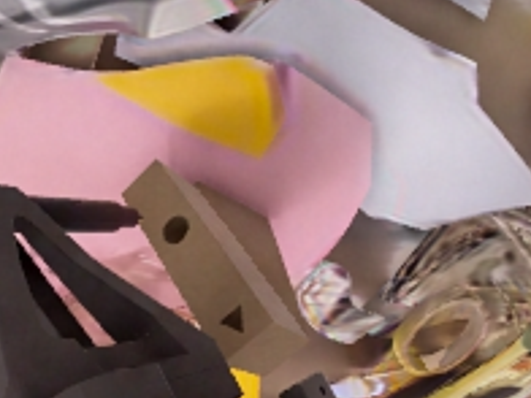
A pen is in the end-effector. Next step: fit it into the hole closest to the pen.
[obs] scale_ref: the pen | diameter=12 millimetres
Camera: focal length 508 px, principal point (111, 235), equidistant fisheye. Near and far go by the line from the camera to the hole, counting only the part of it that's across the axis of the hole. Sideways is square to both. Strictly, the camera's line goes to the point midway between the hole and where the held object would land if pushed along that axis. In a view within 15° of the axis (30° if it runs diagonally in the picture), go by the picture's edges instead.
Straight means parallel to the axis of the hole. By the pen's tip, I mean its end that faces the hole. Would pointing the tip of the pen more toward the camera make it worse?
No

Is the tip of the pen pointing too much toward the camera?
No

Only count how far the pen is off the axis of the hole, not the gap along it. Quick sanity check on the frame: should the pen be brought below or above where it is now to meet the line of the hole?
Above

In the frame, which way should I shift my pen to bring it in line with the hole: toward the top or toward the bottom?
top

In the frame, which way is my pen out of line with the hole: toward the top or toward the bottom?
bottom

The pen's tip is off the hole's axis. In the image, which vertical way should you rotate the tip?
Down

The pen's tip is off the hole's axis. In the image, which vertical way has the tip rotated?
Up
